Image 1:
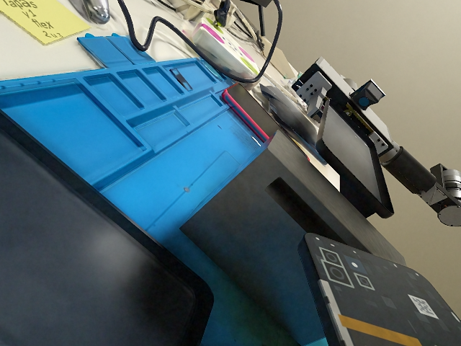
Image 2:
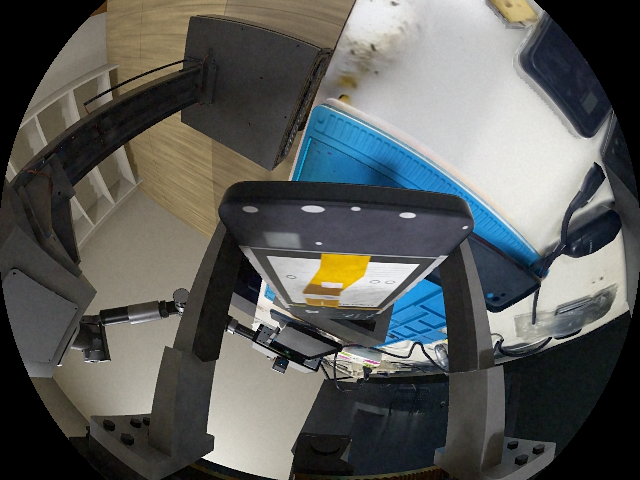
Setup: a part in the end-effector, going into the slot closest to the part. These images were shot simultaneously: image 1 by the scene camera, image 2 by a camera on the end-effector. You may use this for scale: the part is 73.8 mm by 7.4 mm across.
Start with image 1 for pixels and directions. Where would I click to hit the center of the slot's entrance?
(318, 229)

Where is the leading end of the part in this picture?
(359, 255)

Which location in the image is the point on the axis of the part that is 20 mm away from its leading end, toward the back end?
(377, 286)

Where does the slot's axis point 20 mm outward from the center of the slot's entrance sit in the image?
(316, 250)

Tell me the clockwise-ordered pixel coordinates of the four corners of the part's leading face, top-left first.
(307, 230), (415, 269), (406, 279), (300, 241)

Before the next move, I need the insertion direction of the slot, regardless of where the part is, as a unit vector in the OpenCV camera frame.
[0.30, -0.39, 0.87]

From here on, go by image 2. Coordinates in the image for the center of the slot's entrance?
(342, 312)

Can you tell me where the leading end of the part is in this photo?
(332, 314)

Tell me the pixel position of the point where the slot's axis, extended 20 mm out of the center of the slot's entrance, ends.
(350, 306)

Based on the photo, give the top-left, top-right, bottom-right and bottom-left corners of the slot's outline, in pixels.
(310, 290), (376, 321), (373, 332), (305, 300)

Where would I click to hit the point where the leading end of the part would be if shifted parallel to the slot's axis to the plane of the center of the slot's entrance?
(325, 319)

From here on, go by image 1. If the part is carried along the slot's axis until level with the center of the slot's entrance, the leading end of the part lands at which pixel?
(356, 233)

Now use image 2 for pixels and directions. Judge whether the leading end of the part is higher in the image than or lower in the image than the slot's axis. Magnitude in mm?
9.0 mm lower

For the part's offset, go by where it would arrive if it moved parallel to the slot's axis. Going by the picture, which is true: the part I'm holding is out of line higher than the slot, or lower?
lower

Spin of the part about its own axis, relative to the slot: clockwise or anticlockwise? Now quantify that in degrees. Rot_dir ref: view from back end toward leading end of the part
19° anticlockwise

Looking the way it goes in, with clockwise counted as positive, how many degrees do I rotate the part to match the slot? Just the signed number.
+19

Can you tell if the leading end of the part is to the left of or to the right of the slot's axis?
Left

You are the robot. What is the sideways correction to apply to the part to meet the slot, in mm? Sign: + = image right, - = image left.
+19.3 mm

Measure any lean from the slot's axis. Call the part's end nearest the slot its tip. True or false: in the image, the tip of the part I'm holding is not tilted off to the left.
True

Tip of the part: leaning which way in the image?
Right

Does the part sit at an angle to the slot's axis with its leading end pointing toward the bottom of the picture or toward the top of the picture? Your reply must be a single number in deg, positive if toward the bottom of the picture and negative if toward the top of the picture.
-5

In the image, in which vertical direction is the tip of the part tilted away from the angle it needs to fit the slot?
Up

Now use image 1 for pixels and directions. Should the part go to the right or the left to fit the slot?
It should go to the left.
